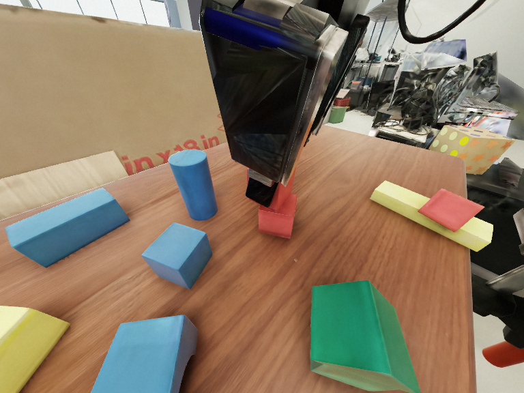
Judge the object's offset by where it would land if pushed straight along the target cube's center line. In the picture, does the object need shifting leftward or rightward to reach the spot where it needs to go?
It needs shifting rightward.

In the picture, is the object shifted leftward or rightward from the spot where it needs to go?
It's shifted leftward.

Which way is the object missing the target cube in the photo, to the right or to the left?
It's missing it to the left.

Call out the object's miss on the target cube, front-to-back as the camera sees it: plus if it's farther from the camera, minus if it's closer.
+5.3 mm

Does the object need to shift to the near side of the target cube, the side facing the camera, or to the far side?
near

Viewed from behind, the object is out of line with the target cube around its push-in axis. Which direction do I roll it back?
Counterclockwise
